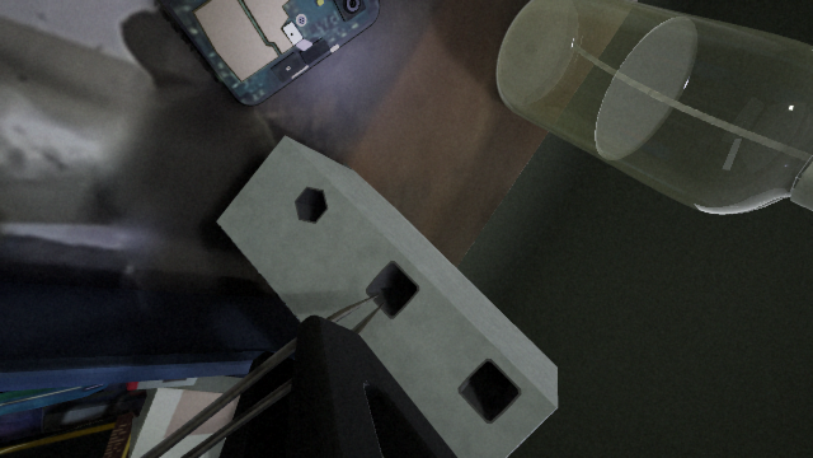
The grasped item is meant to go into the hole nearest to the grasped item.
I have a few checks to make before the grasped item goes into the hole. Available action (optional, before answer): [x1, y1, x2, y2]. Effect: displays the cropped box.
[340, 220, 470, 350]
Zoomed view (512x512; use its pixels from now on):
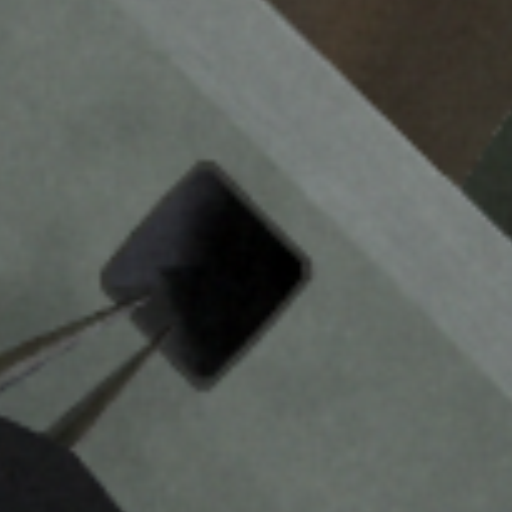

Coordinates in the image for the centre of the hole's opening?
[204, 274]

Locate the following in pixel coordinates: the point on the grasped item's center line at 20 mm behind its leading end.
[87, 365]

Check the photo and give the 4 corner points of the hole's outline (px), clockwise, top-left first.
[203, 162], [310, 271], [204, 388], [101, 277]

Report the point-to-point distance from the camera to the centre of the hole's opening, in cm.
14.8 cm

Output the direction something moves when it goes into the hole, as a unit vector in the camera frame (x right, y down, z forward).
[0.32, 0.10, 0.94]

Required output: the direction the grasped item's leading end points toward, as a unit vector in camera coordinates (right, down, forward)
[0.20, -0.03, 0.98]

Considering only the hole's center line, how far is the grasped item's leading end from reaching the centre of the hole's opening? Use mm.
10 mm

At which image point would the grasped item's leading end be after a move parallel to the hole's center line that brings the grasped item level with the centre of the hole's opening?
[206, 303]

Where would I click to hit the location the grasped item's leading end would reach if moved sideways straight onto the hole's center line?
[160, 278]

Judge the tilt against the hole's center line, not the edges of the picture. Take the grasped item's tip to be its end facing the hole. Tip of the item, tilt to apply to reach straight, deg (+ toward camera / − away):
6°

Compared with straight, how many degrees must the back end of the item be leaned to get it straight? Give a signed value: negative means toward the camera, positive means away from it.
+6°

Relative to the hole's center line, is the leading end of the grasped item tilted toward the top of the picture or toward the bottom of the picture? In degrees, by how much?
9° up

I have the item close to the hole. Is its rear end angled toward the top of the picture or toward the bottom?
Bottom

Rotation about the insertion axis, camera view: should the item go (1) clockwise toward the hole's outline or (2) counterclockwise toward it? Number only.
2
